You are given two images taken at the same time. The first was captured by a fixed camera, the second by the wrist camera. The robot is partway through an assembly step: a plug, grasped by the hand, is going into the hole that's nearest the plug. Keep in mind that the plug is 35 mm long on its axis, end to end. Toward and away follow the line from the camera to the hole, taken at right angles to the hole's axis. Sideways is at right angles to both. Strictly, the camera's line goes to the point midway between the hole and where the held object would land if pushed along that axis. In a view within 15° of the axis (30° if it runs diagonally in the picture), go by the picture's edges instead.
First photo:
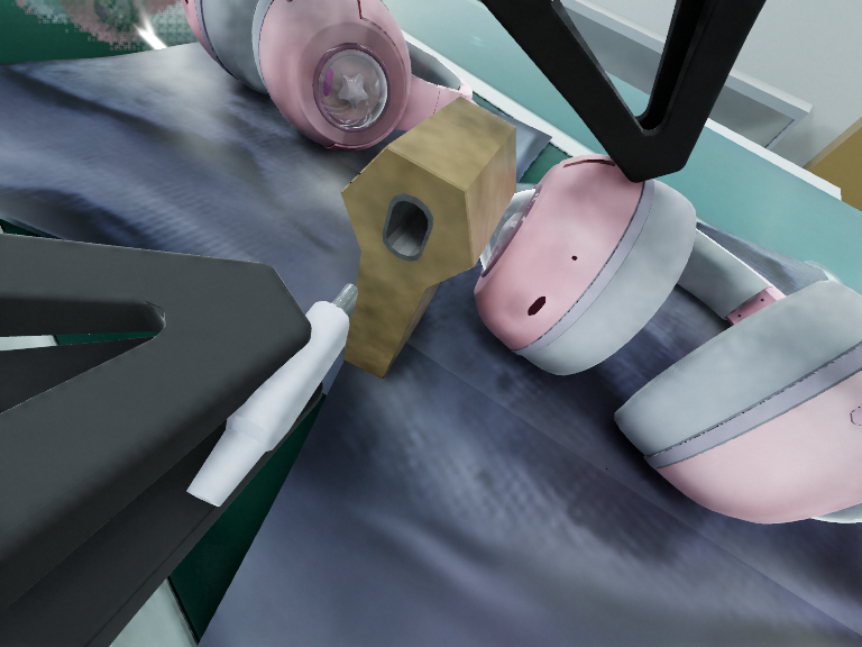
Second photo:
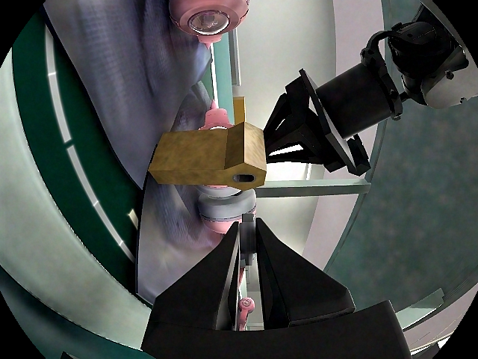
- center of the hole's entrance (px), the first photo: [406, 230]
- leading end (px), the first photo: [349, 299]
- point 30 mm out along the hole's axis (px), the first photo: [334, 309]
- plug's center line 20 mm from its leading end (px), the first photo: [282, 391]
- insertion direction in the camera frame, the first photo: [0.39, -0.67, 0.64]
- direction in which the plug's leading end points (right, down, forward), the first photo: [0.31, -0.69, 0.66]
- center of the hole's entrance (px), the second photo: [244, 178]
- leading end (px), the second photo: [247, 214]
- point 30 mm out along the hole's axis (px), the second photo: [243, 215]
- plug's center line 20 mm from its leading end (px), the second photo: [248, 243]
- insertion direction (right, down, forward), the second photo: [0.02, -0.82, 0.57]
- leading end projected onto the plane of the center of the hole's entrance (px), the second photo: [247, 179]
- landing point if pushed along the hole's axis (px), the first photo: [415, 225]

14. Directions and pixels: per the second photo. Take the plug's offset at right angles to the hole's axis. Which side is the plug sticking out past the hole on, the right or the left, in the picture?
right

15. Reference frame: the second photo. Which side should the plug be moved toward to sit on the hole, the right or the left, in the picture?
left

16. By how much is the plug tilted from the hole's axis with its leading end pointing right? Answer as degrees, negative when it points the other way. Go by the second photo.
-1

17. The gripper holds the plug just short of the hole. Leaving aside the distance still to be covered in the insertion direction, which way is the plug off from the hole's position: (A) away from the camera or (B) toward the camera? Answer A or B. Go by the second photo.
A

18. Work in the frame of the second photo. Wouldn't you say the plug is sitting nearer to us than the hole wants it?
No

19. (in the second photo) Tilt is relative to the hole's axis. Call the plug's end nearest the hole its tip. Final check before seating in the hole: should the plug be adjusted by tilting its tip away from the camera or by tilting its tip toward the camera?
It should be adjusted by tilting its tip 5° away from the camera.

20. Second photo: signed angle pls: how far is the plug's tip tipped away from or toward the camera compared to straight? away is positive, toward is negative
-5°

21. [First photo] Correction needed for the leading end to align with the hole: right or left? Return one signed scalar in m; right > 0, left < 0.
-0.0008

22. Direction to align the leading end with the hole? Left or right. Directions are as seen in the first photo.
left
